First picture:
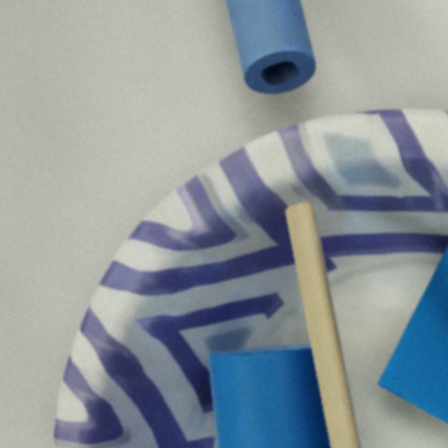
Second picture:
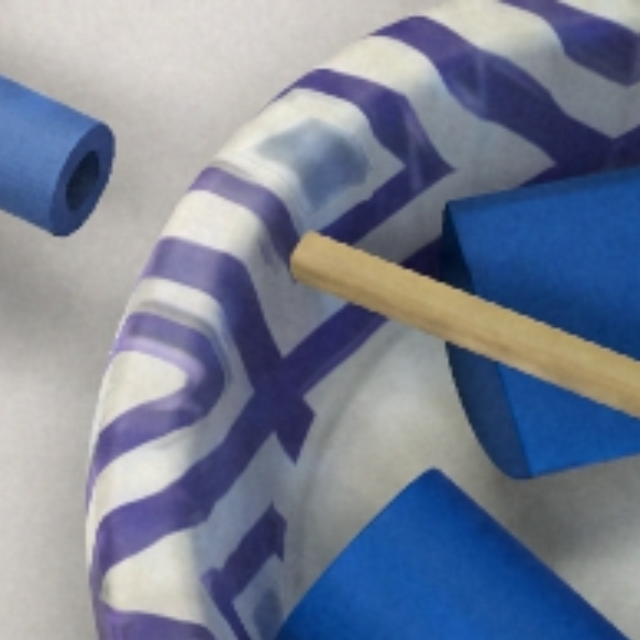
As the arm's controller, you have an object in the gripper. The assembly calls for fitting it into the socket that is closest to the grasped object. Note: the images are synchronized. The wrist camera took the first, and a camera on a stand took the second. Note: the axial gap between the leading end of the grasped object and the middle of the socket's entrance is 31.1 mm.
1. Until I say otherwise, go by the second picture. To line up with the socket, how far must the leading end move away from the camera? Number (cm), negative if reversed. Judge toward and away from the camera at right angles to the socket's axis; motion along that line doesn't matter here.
0.7

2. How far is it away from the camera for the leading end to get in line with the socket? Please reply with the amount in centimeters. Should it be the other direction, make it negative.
0.7

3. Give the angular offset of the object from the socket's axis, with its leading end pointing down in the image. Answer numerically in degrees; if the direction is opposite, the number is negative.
2.9

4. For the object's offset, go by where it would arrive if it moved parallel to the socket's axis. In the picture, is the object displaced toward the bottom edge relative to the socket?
No

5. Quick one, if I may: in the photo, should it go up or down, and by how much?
Down, 3 mm

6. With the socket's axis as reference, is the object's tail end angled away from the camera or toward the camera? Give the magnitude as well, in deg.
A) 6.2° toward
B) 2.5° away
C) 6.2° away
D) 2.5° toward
A
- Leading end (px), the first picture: x=299, y=209
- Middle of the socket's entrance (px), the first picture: x=280, y=73
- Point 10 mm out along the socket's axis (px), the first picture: x=291, y=120
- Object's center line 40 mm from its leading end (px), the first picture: x=338, y=410
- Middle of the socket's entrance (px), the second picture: x=83, y=181
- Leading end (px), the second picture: x=300, y=254
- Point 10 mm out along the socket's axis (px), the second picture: x=152, y=214
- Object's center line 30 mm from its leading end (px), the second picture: x=533, y=348
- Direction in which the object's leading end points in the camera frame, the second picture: [-0.86, -0.41, 0.31]
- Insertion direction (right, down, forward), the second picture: [-0.87, -0.45, 0.20]
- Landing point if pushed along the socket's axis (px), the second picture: x=72, y=148
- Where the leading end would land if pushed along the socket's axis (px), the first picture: x=263, y=56

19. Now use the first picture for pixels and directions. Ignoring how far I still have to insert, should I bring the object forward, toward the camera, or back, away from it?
I should bring it back.

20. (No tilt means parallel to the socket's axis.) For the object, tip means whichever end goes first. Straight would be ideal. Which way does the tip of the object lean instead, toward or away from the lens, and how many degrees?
Away from the lens, 6.4°

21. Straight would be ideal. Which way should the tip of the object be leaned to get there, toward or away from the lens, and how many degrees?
Toward the lens, 6.4°
